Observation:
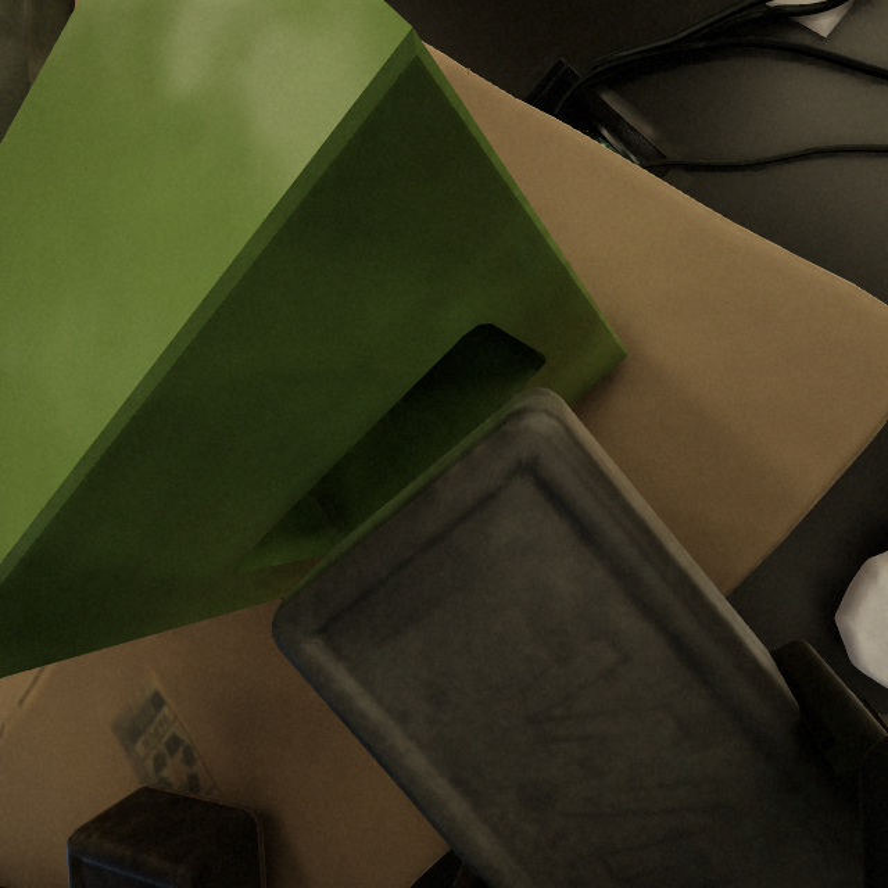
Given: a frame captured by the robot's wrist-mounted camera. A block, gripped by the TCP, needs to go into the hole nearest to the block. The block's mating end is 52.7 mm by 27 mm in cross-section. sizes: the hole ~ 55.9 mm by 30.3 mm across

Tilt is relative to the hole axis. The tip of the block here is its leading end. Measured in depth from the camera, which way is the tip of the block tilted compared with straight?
Toward the camera
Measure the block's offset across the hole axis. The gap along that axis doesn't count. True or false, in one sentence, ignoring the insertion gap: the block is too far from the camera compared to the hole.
False, it is not too far from the camera.
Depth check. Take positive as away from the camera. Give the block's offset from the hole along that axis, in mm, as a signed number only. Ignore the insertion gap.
-4
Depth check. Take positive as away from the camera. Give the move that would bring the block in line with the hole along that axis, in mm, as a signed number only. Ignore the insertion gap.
+4
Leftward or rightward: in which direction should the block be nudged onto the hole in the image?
Rightward
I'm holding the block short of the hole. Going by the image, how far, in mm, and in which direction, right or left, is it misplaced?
1 mm, left
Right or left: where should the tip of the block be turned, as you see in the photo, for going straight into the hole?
right
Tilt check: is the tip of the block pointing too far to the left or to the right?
left
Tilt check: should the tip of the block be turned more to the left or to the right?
right
